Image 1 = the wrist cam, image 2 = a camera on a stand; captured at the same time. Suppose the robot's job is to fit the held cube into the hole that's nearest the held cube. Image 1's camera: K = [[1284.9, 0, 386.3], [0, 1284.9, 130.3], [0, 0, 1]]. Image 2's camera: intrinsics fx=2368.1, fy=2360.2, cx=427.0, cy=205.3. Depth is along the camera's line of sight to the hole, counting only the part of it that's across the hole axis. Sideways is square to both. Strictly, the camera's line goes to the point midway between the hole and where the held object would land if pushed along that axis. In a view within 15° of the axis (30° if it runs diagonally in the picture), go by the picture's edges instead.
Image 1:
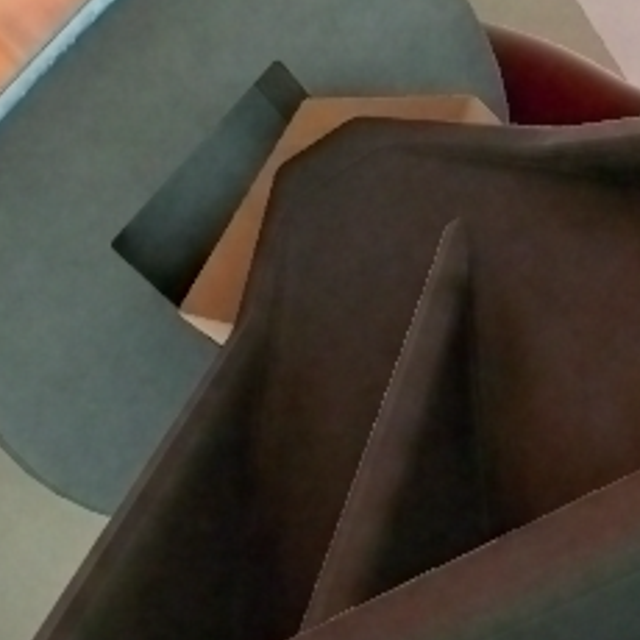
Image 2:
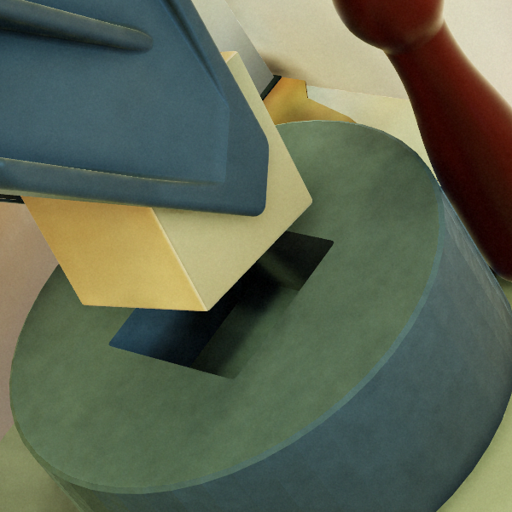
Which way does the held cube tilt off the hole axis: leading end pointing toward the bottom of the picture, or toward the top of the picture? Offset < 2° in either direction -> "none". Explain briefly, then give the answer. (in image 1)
Leading end at (327, 269)
10 mm back along its center line: (379, 278)
If it were straight, that would be at (375, 297)
The difference has a component of 19.1 px toward the top of the picture
At about 8.93 px/mm, that's 19.1 / 8.93 = 2.1 mm
Its tail end leans asin(2.1 / 10) = 12° that way, so its leading end points toward the bottom of the picture
Answer: Down
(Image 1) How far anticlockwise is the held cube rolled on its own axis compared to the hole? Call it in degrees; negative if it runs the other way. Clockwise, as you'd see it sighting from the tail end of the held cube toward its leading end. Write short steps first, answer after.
Across its leading end, its midline runs from (266, 378) to (383, 168)
Matched to the hole, that would run from (259, 372) to (390, 174)
So it's rolled about 5° anticlockwise
Answer: 5
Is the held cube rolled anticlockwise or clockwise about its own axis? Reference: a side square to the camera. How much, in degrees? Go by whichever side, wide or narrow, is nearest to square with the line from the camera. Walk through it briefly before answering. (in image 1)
Across its leading end, its midline runs from (266, 378) to (383, 168)
Square to the camera, that would run from (307, 393) to (346, 148)
So it's rolled about 25° clockwise
Answer: Clockwise, 25°
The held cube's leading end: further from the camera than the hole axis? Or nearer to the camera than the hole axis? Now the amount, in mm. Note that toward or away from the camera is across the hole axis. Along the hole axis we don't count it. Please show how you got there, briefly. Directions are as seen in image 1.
Image 1: leading end at (327, 269), hole at (268, 225)
Image 2: leading end at (198, 254), hole at (220, 293)
Let g be the gap along the axis, d the offset away from image 1's camera, and s the offset downward in image 1
s ≈ 1.2 mm
In image 1 it looks 8.7 mm out along the axis: 0.58 g + 0.81 d - 0.01 s = 8.7
In image 2 it looks 7.3 mm out along the axis: 0.79 g - 0.46 d - 0.4 s = 7.3
Solving: g = 11.4 mm, d = 2.6 mm
Answer: Further, 2.6 mm
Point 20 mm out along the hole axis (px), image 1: (359, 276)
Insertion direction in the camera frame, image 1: [-0.58, -0.23, 0.78]
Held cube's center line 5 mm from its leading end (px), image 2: (184, 229)
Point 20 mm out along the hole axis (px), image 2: (162, 213)
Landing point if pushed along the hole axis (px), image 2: (230, 298)
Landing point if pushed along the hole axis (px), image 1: (278, 241)
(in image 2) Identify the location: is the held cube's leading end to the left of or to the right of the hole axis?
Right
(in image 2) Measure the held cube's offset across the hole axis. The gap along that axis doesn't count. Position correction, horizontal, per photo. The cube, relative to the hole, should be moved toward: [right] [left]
Left
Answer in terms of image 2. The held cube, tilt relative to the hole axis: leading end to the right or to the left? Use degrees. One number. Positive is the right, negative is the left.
-7
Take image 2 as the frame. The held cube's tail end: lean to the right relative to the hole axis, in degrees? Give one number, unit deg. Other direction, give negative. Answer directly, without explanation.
7
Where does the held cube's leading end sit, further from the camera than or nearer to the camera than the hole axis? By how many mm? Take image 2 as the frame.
Nearer, 2.7 mm
